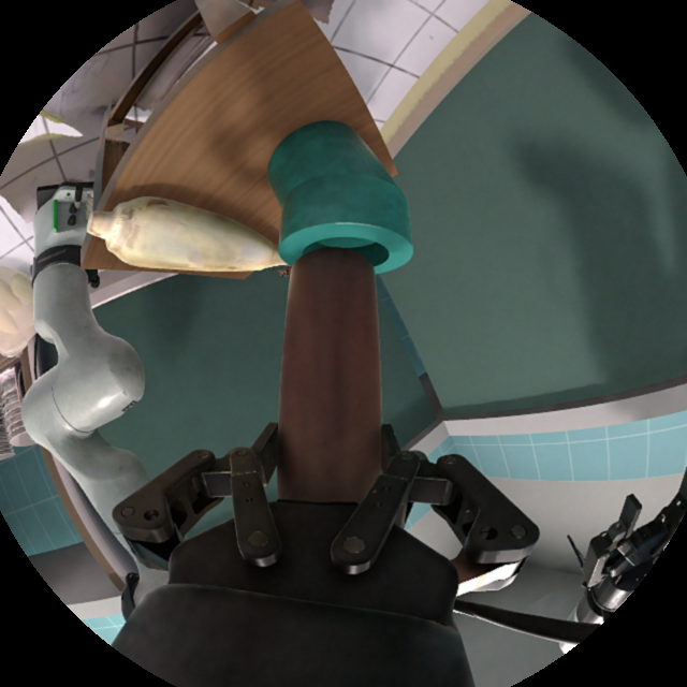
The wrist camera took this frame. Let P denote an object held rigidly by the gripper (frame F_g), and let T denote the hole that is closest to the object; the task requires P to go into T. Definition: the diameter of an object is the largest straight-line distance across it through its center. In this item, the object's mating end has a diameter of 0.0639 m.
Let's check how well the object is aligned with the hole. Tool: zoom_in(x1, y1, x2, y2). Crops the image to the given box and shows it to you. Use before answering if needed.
zoom_in(200, 190, 570, 560)
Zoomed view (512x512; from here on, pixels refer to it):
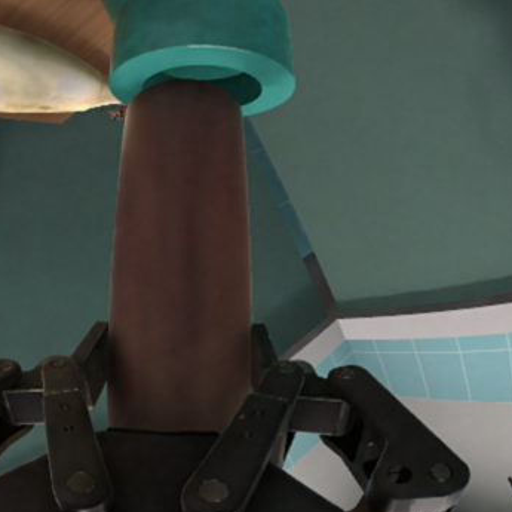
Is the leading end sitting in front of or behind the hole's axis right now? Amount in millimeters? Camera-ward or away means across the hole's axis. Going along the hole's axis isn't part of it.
8.5 mm behind
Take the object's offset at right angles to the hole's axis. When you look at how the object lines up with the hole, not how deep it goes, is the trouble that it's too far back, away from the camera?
Yes
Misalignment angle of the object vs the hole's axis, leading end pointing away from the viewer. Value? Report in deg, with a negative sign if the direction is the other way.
17
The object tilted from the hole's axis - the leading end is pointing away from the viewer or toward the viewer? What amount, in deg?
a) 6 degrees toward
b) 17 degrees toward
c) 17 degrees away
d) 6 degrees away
c
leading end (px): (184, 114)
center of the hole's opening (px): (201, 91)
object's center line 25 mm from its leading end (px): (183, 153)
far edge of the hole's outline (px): (200, 111)
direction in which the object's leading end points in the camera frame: [0.00, -0.94, 0.35]
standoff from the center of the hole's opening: 10.3 mm
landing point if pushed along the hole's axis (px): (184, 97)
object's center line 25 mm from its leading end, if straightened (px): (183, 158)
